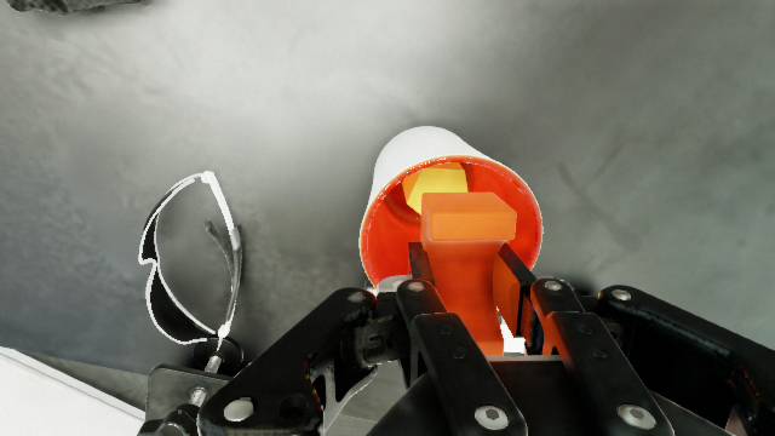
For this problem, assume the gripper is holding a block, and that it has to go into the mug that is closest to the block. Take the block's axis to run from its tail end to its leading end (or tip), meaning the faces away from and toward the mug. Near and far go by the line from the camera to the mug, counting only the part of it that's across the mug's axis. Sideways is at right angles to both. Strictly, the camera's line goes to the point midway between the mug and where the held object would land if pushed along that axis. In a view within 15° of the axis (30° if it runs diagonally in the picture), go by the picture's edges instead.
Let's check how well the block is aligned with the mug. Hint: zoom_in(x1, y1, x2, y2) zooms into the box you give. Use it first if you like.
zoom_in(270, 80, 580, 390)
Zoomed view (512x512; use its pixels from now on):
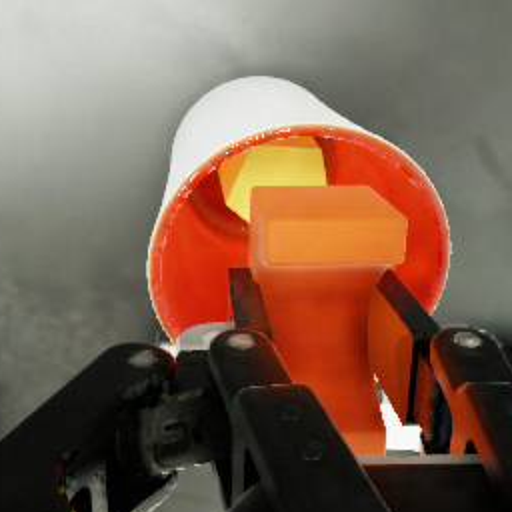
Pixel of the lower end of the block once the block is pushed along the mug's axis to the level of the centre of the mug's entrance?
[288, 256]
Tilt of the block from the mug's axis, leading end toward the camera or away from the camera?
away
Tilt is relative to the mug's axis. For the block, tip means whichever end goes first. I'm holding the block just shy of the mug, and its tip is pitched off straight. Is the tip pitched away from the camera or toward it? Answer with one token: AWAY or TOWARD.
AWAY
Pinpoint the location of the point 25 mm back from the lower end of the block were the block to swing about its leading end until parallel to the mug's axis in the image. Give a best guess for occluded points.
[325, 353]
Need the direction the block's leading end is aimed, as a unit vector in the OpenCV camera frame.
[-0.03, -0.29, 0.96]
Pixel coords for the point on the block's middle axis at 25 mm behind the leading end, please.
[324, 342]
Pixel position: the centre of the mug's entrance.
[300, 272]
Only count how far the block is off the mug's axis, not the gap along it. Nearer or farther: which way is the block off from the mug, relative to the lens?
Nearer
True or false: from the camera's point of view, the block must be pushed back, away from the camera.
True
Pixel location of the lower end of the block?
[304, 298]
